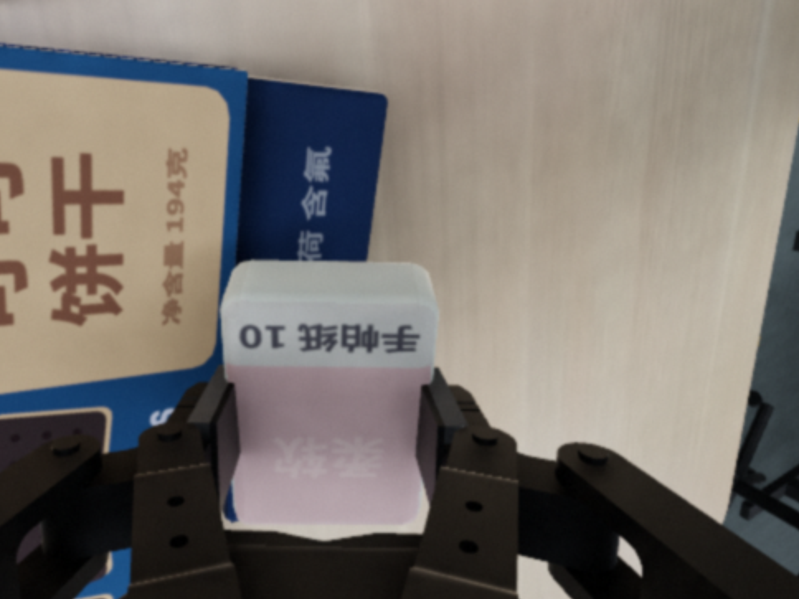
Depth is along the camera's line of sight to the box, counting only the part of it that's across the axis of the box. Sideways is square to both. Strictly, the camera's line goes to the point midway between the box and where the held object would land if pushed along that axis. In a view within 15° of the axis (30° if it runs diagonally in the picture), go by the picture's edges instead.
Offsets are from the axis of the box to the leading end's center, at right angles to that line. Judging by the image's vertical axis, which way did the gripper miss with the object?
Down
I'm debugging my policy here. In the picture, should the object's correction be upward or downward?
Upward
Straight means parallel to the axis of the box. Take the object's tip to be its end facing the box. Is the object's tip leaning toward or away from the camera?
It's leaning away from the camera.
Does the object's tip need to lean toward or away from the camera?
It needs to lean toward the camera.
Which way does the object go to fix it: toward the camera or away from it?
Away from the camera, 7.3 mm.
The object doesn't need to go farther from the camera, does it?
Yes, it does.
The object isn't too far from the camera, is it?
No, it isn't.
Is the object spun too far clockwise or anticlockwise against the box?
anticlockwise
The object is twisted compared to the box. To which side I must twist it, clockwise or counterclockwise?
Clockwise
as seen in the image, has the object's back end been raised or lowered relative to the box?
it's been lowered.
